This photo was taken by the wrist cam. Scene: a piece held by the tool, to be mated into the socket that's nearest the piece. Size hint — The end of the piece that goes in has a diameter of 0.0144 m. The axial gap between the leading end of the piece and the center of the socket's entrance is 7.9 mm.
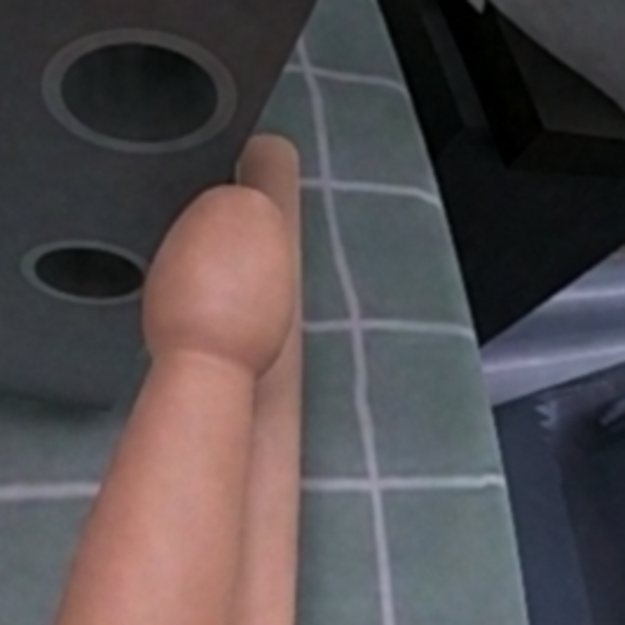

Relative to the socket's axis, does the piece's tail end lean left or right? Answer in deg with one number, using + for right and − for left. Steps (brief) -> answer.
Leading end at (242, 195)
30 mm back along its center line: (175, 491)
If it were straight, that would be at (230, 494)
The difference has a component of 54.1 px left
At about 11.52 px/mm, that's 54.1 / 11.52 = 4.7 mm
Its tail end leans asin(4.7 / 30) = 9° that way, so its leading end points right
Final answer: -9
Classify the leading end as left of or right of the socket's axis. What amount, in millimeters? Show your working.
Leading end at (242, 195), socket at (138, 96)
Gap along the axis ≈ 7.9 mm
Pushed straight in, it lands at (243, 133)
Its miss has a component of 106.6 px right
Scale that way ≈ 9.84 px/mm
Offset = 106.6 / 9.84 = 10.8 mm
Final answer: 10.8 mm right
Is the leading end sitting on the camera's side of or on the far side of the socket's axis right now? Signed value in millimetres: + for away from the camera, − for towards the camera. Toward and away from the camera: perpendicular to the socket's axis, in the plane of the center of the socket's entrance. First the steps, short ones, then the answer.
Leading end at (242, 195), socket at (138, 96)
Gap along the axis ≈ 7.9 mm
Pushed straight in, it lands at (243, 133)
Its miss has a component of 30.2 px away from the camera
Scale that way ≈ 6.06 px/mm
Offset = 30.2 / 6.06 = 5.0 mm
Final answer: 5.0
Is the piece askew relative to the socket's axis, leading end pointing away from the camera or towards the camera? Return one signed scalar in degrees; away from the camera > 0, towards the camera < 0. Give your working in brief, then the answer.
If it were straight, the piece would be seen about 57° from end-on
It's seen about 60° from end-on
Its tail end leans 60 - 57 = 3° away from the camera, so its leading end points towards the camera
Final answer: -3
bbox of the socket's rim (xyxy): [60, 42, 218, 143]
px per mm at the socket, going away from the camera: 6.3
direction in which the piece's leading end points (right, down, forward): [0.25, -0.93, 0.28]
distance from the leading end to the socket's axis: 11.9 mm
